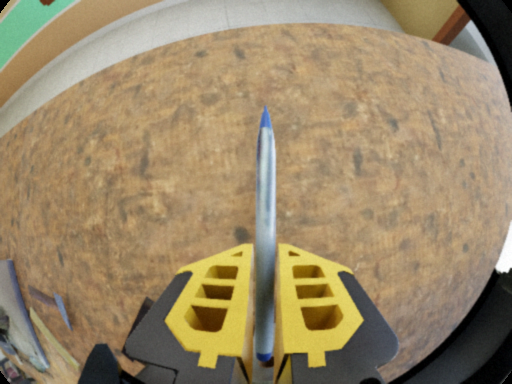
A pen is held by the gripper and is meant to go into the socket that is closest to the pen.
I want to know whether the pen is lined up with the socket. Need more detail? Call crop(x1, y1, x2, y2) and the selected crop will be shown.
crop(210, 284, 310, 384)
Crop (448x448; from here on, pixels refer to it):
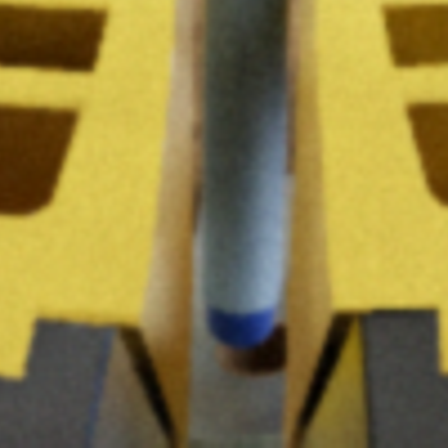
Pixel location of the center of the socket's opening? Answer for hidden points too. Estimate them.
(263, 348)
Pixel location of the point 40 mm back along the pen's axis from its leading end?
(245, 54)
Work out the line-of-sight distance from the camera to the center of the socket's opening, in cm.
12.9 cm
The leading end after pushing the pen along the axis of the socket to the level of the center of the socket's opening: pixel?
(242, 346)
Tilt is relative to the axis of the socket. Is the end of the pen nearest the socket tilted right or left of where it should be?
left
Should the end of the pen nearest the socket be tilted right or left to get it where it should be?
right
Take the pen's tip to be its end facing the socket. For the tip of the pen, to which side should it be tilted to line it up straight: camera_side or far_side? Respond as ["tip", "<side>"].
["tip", "camera_side"]
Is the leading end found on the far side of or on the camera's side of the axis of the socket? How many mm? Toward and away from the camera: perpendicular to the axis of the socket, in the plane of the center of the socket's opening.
far side, 1.1 mm
